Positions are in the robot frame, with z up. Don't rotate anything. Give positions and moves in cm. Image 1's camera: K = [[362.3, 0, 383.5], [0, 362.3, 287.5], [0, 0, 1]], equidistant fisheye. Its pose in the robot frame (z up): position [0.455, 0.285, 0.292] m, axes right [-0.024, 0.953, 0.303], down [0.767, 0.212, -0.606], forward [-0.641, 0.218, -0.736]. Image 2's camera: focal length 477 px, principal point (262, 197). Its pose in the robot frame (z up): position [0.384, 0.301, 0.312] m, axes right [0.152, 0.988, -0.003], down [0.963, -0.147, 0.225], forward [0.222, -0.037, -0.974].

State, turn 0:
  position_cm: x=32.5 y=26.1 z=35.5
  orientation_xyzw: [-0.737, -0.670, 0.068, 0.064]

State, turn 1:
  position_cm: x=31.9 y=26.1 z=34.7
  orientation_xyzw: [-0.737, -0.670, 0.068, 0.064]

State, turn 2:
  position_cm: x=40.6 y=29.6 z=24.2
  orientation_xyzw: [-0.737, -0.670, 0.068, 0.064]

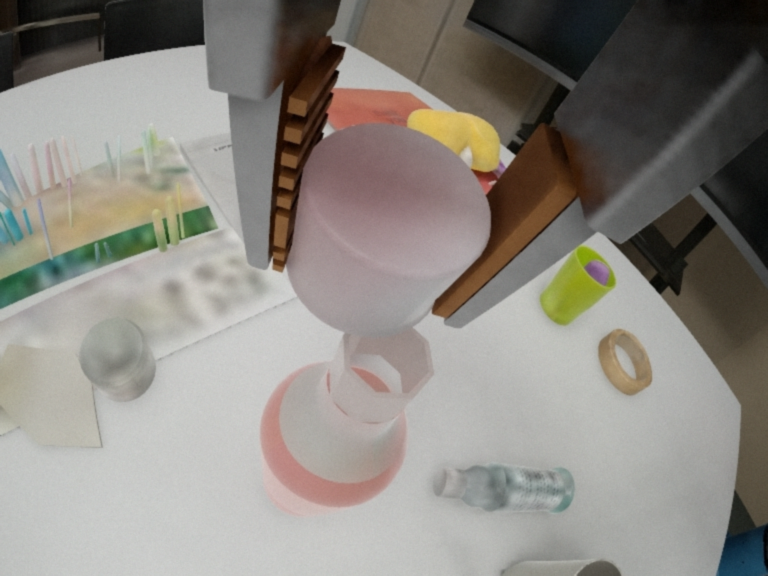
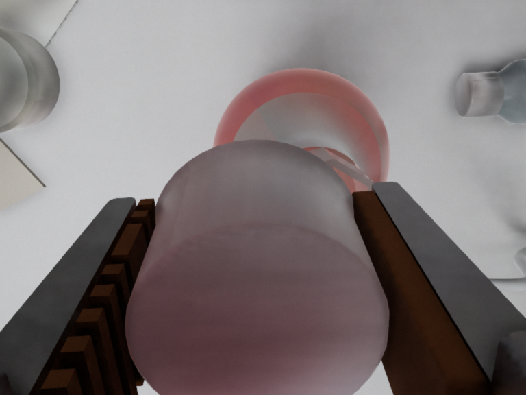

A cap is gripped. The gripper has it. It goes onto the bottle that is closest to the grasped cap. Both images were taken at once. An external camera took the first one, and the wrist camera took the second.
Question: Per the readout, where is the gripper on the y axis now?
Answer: 29.6
